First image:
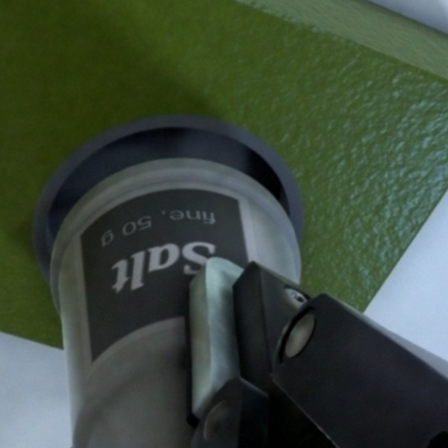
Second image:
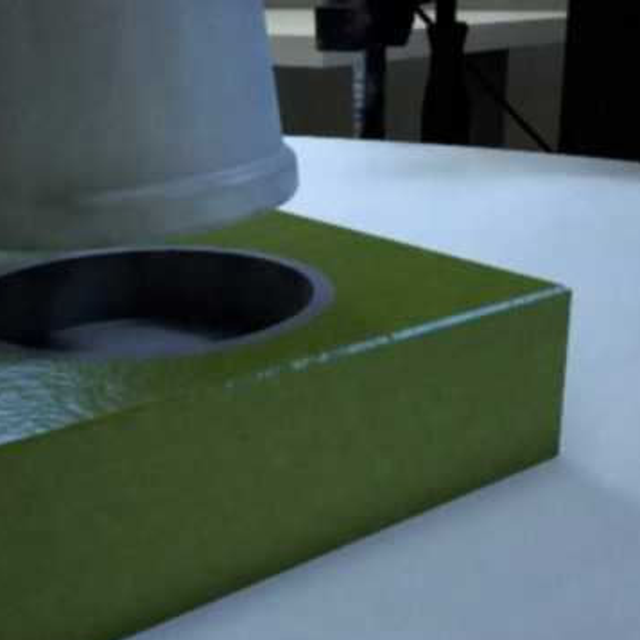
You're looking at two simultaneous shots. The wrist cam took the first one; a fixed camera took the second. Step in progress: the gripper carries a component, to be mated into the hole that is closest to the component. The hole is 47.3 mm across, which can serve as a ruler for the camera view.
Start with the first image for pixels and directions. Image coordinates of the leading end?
[174, 263]

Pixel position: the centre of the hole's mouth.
[169, 231]

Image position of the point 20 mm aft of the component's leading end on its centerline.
[183, 326]

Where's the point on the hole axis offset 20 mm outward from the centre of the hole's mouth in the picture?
[180, 296]

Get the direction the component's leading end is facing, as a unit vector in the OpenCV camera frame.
[-0.09, -0.48, 0.87]

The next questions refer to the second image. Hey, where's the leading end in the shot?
[127, 209]

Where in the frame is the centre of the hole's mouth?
[140, 293]

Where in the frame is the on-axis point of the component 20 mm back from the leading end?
[103, 52]

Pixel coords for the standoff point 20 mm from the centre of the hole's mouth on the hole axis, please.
[129, 144]

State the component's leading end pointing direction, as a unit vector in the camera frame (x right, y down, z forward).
[0.10, 0.93, 0.34]

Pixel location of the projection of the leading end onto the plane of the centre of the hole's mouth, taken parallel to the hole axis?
[133, 292]

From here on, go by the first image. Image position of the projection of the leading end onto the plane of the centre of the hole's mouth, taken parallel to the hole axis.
[168, 227]

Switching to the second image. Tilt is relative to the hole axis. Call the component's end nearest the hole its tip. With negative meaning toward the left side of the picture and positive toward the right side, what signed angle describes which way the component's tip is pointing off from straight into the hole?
+4°

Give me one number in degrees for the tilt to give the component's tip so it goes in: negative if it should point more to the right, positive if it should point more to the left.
+4°

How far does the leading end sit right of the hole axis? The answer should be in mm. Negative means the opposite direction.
-1

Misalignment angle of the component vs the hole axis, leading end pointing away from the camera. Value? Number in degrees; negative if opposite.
-1

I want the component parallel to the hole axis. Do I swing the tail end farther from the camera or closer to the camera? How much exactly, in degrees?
closer, 1 deg

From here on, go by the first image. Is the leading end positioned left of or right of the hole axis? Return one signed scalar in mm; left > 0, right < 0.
0

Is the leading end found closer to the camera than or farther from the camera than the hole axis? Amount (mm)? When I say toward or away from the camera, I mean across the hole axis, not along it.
closer, 1 mm

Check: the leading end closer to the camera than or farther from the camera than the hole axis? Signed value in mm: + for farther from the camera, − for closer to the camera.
-1
